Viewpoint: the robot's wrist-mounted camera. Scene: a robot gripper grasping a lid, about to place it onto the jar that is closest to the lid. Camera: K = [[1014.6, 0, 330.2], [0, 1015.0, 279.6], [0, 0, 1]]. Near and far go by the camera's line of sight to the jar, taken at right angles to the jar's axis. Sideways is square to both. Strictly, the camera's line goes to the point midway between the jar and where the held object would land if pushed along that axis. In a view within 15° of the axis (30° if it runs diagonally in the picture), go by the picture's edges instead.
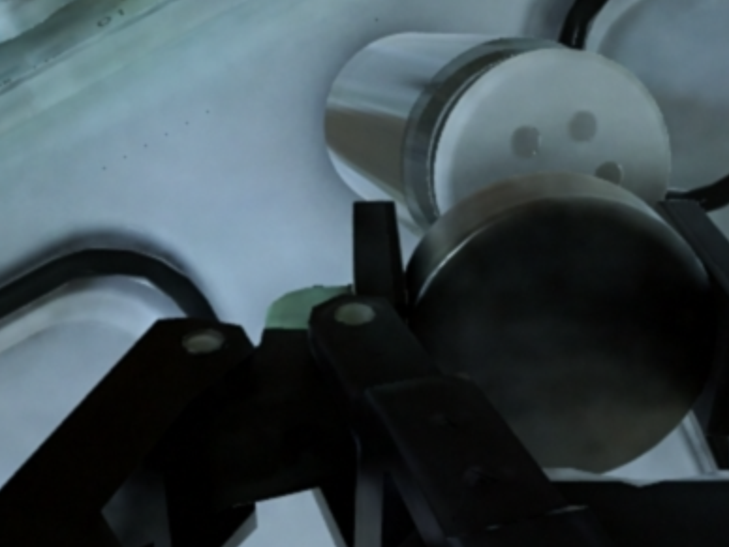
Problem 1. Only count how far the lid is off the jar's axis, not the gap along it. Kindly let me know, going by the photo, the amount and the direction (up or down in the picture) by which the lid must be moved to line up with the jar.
Up, 20.0 mm

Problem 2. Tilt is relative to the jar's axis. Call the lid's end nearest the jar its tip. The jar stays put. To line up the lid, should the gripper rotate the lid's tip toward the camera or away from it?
Rotate the tip 6° toward the camera.

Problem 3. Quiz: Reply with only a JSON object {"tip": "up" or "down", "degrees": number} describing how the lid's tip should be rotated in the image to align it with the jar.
{"tip": "down", "degrees": 11}
